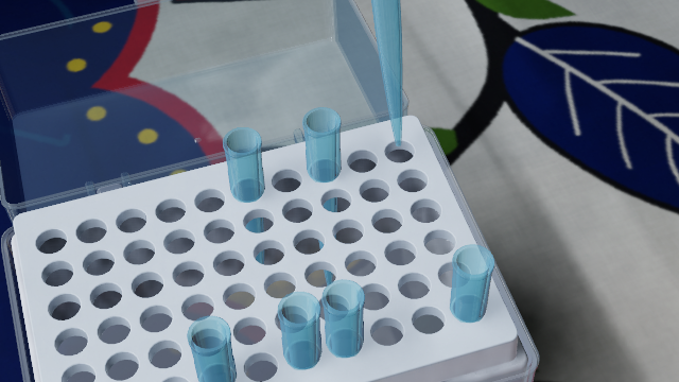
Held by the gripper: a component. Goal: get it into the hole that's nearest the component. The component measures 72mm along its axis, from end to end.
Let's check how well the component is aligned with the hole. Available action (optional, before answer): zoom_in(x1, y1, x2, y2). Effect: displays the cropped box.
zoom_in(330, 60, 490, 220)
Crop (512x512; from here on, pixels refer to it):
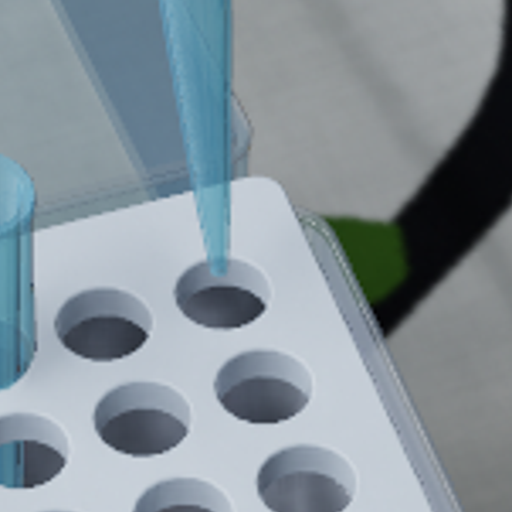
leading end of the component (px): (219, 270)
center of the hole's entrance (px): (223, 291)
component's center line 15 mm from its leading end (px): (207, 131)
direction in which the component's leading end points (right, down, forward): [0.10, 0.72, 0.69]
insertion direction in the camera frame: [0.04, 0.63, 0.78]
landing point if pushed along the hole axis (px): (219, 293)
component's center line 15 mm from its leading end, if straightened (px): (218, 147)
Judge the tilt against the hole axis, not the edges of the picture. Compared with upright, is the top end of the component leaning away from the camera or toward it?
away
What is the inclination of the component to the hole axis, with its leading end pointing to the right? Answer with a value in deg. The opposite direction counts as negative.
4
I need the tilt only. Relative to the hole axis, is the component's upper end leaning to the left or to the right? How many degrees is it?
4° left
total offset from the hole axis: 0 mm
